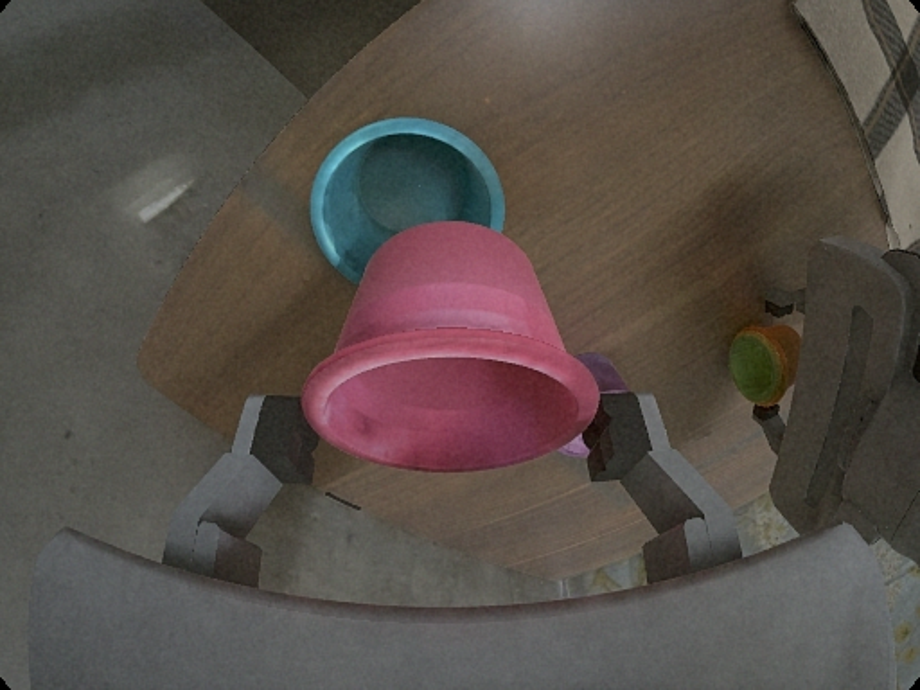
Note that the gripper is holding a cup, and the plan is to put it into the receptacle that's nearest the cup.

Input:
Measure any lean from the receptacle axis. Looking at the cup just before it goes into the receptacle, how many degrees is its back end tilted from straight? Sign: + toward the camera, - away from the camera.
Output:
-13°
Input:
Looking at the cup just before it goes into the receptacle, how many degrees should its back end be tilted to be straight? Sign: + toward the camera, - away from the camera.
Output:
+13°
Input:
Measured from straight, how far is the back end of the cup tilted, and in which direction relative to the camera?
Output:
13°, away from the camera
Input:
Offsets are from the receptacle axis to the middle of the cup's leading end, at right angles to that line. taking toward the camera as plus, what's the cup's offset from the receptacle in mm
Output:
-7.2 mm
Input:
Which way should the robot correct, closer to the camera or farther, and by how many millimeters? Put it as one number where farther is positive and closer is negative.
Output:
-7.2 mm
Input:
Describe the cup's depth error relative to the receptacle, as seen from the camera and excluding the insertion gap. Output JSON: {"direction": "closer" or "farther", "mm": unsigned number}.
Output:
{"direction": "farther", "mm": 7.2}
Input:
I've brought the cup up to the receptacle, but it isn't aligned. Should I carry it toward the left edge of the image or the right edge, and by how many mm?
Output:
The left edge, 17.0 mm
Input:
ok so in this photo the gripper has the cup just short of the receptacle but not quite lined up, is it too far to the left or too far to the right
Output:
too far to the right
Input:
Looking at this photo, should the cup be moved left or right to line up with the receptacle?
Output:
It should be moved left.
